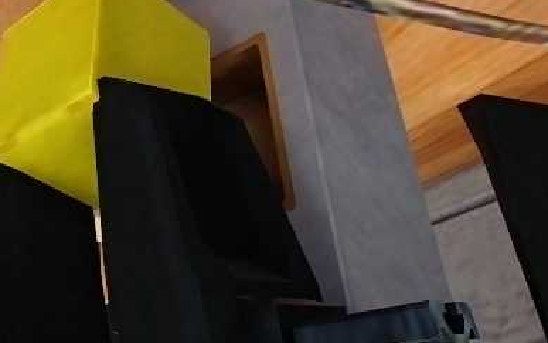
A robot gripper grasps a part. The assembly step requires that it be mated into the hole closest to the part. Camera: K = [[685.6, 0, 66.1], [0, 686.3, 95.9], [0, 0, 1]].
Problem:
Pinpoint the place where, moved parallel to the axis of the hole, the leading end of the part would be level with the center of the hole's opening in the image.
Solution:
x=206, y=143
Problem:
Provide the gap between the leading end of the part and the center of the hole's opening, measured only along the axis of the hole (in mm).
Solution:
15.3
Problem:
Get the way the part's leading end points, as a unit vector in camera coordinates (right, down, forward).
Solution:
[0.76, 0.43, 0.49]
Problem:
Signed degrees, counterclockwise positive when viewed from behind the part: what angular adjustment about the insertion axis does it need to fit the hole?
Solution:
-2
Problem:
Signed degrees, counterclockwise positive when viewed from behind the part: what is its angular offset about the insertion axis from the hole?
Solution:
+2
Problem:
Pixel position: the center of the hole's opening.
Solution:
x=204, y=144
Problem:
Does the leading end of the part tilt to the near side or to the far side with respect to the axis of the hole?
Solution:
Near side
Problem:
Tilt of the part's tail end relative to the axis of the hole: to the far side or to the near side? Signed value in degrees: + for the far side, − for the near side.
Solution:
4
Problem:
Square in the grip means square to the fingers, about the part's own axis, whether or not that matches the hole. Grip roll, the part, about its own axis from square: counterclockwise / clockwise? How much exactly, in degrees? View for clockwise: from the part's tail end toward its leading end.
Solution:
2° counterclockwise
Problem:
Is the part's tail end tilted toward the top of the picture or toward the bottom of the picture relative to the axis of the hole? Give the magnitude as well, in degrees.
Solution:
8° up
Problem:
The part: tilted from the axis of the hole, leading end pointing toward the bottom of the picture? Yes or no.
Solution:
Yes
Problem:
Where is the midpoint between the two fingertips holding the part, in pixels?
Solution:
x=89, y=125
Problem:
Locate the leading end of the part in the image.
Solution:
x=153, y=124
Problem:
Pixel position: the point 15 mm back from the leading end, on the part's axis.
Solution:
x=95, y=90
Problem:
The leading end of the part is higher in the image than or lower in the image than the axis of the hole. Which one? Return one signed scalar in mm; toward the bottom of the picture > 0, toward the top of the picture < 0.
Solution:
-0.3
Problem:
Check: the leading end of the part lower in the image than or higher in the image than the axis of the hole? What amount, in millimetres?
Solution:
0.3 mm higher
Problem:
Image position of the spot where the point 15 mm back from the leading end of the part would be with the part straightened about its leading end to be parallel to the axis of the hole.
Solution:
x=94, y=103
